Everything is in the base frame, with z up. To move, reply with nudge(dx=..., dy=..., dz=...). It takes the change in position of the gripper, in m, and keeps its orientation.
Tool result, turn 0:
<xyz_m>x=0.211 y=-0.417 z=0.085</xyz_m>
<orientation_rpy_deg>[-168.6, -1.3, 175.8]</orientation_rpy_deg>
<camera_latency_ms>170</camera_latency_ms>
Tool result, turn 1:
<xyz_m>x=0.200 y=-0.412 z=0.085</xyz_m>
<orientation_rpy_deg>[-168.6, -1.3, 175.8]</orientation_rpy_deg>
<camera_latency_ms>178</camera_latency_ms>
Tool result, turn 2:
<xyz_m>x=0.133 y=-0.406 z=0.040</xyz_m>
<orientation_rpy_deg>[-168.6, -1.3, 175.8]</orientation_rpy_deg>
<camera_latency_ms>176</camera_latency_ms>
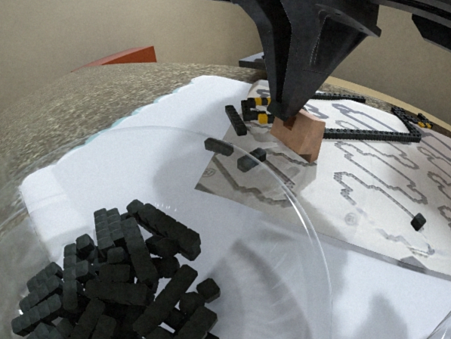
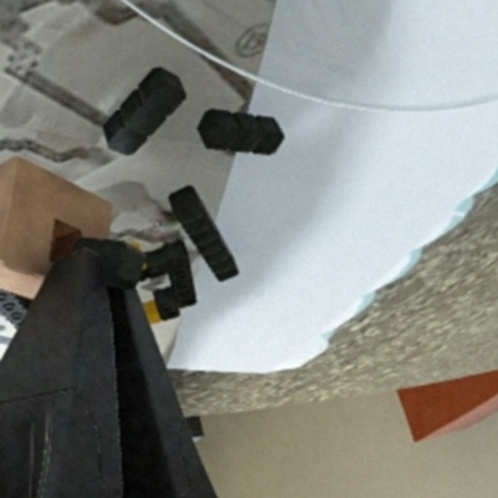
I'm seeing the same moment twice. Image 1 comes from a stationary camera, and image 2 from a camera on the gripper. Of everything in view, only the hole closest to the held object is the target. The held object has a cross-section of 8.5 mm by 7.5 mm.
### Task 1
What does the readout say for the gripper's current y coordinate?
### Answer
-0.406
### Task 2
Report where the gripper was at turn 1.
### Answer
x=0.200 y=-0.412 z=0.085
